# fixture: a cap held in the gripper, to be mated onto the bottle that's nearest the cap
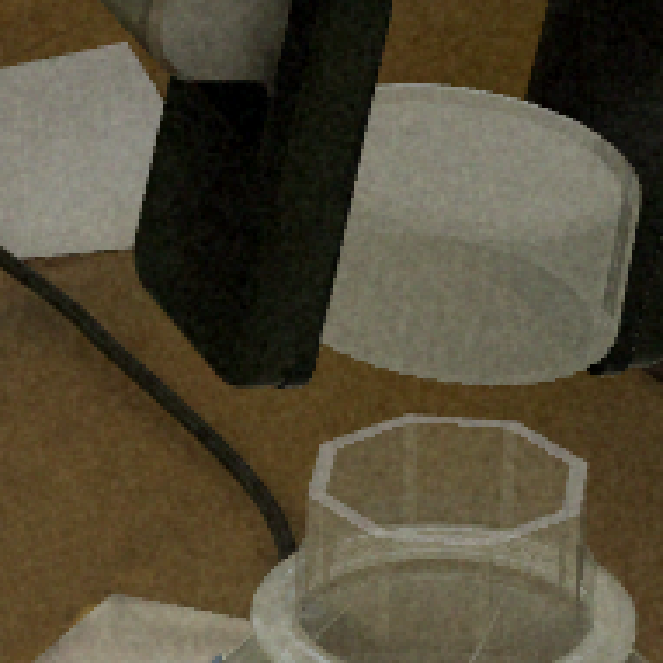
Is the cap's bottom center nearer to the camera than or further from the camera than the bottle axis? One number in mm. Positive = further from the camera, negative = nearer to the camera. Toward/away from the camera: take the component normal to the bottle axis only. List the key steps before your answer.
Bottom at (441, 303), bottle at (448, 479)
Gap along the axis ≈ 14.7 mm
Pushed straight on, it lands at (436, 463)
Its miss has a component of 14.9 px further from the camera
Scale that way ≈ 5.63 px/mm
Offset = 14.9 / 5.63 = 2.6 mm
=> 2.6

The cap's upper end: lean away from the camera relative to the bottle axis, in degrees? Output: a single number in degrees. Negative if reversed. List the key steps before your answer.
If it were straight, the cap would be seen about 64° from end-on
It's seen about 65° from end-on
Its upper end leans 65 - 64 = 1° further from the camera, so its bottom points nearer to the camera
=> 1

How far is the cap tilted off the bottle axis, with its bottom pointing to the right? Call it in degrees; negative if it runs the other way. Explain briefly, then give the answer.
Bottom at (441, 303)
10 mm back along its center line: (461, 193)
If it were straight, that would be at (444, 192)
The difference has a component of 16.9 px to the right
At about 12.37 px/mm, that's 16.9 / 12.37 = 1.4 mm
Its upper end leans asin(1.4 / 10) = 8° that way, so its bottom points to the left
=> -8
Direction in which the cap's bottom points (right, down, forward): [-0.15, 0.89, 0.42]
